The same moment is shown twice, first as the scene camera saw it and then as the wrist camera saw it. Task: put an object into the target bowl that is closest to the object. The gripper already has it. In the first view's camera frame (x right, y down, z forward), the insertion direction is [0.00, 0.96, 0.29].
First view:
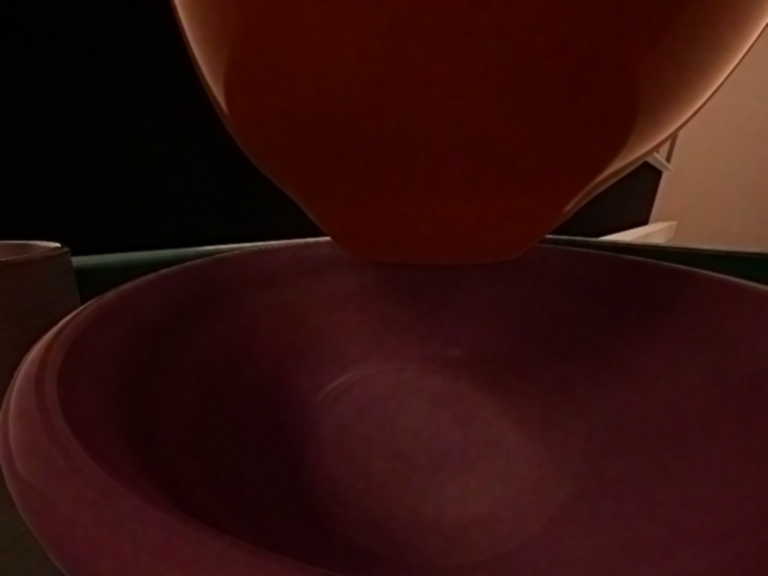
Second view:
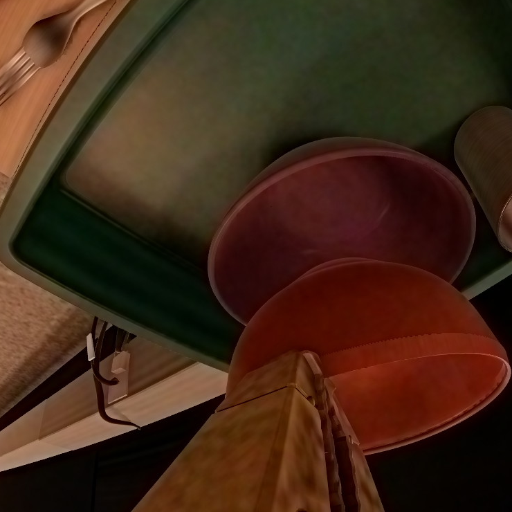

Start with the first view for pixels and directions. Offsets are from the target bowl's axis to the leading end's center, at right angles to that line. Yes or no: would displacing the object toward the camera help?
Yes
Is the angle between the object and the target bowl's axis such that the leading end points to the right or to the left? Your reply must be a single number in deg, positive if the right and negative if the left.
0
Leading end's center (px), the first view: (427, 248)
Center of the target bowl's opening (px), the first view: (427, 263)
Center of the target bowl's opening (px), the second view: (348, 270)
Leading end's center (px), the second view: (342, 293)
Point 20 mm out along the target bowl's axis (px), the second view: (356, 298)
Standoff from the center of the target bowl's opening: 2.2 mm
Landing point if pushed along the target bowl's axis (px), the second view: (341, 290)
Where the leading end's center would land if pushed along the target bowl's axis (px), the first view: (426, 254)
